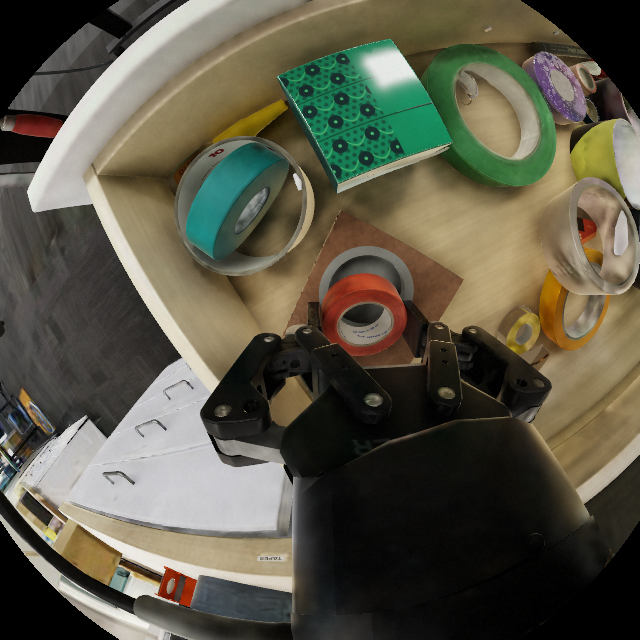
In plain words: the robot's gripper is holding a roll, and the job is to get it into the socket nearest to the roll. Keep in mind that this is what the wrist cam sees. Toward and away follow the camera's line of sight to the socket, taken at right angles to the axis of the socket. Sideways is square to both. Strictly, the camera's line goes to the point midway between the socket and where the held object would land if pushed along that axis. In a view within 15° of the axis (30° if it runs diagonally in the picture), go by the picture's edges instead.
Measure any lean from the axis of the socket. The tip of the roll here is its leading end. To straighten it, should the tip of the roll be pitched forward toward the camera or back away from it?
The tip should be pitched back away from the camera.

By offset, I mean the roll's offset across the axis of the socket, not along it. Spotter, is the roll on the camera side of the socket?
No

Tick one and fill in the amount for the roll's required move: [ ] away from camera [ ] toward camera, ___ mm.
Toward camera, 5.1 mm

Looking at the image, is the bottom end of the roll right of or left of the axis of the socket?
Left

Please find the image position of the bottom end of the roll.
(361, 308)

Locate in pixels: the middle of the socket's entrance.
(367, 294)

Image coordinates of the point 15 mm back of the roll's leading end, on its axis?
(364, 321)

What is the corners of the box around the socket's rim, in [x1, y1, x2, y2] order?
[328, 255, 405, 329]

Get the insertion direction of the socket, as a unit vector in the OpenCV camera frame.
[0.04, -0.41, 0.91]

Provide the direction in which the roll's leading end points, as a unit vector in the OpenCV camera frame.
[-0.02, -0.61, 0.79]

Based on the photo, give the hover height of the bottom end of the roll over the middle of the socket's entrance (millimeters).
8.0 mm

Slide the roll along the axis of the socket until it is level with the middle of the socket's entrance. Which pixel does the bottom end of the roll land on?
(359, 303)

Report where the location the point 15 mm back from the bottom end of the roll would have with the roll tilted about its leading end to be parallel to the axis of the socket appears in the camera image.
(363, 316)

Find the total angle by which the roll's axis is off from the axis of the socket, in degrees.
14 degrees
